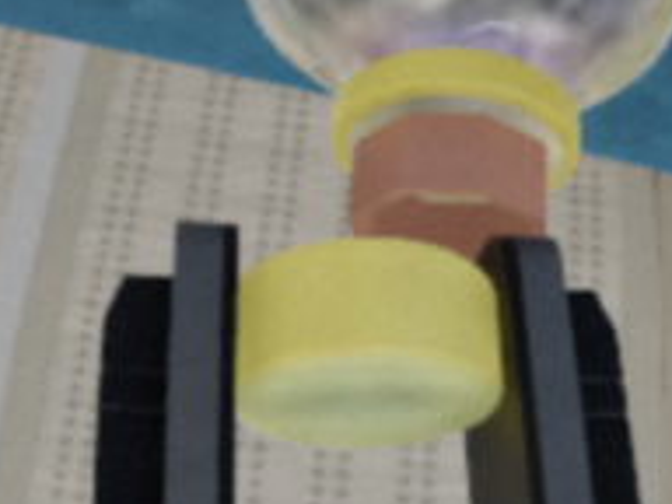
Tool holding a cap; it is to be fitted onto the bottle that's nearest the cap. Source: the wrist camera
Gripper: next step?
Swing the cap's tail end 6.6° left, pivoting on its leading end. Shift the cap 9.2 mm right and 1.7 mm farther from the camera. Then push it straight on.

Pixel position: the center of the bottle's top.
(449, 236)

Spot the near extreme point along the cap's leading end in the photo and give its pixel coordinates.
(362, 232)

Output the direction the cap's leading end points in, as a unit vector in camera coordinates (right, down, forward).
[-0.04, -0.88, 0.48]

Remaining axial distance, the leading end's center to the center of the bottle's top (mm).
8.8 mm

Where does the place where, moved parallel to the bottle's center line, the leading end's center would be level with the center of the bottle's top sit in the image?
(369, 223)
